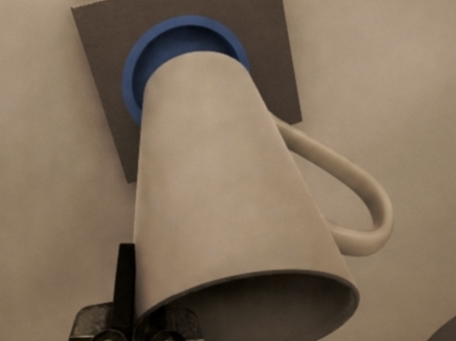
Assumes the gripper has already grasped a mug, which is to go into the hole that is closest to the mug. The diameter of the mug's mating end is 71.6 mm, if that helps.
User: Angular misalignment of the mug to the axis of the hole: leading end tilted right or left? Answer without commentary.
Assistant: right
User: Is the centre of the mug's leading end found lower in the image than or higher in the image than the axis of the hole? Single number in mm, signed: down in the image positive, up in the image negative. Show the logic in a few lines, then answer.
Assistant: Leading end at (198, 95), hole at (188, 81)
Gap along the axis ≈ 14.8 mm
Pushed straight in, it lands at (192, 89)
Its miss has a component of 8.0 px down in the image
Scale that way ≈ 1.43 px/mm
Offset = 8.0 / 1.43 = 5.6 mm
Final answer: +5.6
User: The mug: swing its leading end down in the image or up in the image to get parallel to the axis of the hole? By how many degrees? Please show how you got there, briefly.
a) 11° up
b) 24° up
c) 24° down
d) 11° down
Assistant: Leading end at (198, 95)
50 mm back along its center line: (211, 158)
If it were straight, that would be at (226, 124)
The difference has a component of 35.9 px down in the image
At about 1.79 px/mm, that's 35.9 / 1.79 = 20.1 mm
Its tail end leans asin(20.1 / 50) = 24° that way, so its leading end points up in the image
Final answer: c
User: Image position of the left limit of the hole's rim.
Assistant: (131, 85)
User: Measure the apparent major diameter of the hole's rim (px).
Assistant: 113 px
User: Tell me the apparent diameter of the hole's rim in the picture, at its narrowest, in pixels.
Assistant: 105 px
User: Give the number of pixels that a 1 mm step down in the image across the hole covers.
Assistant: 1.4
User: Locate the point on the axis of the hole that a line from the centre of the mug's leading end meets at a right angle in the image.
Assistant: (194, 87)
